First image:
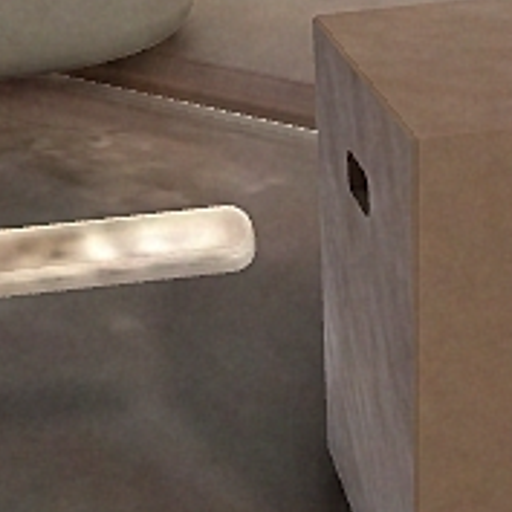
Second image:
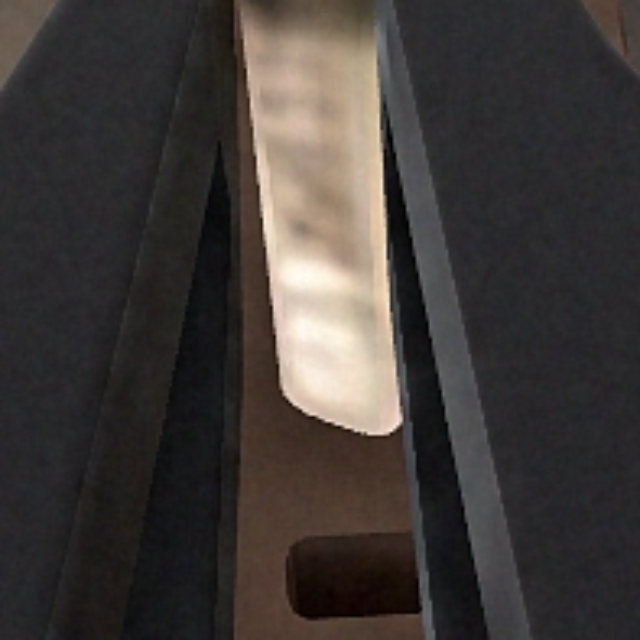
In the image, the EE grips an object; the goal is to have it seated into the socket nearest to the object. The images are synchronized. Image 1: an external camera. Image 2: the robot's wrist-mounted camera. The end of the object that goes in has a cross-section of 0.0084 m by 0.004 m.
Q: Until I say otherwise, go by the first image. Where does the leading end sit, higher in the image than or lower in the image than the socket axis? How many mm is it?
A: lower, 5.0 mm
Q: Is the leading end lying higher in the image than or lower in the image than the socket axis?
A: lower
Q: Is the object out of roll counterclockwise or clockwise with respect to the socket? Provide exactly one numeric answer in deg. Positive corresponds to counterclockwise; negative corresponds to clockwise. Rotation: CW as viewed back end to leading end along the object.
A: -23
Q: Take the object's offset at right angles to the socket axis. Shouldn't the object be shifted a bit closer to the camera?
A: Yes
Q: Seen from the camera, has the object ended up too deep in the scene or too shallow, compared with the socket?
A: Too deep
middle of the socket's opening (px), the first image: [358, 183]
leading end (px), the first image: [253, 235]
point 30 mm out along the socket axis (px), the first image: [111, 209]
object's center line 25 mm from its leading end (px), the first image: [50, 257]
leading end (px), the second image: [348, 405]
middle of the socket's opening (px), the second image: [361, 574]
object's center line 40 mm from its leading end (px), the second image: [322, 46]
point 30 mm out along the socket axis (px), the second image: [345, 354]
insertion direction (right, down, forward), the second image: [0.06, 0.67, 0.74]
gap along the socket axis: 13.1 mm
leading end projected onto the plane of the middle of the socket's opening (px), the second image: [355, 496]
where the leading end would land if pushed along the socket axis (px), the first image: [359, 224]
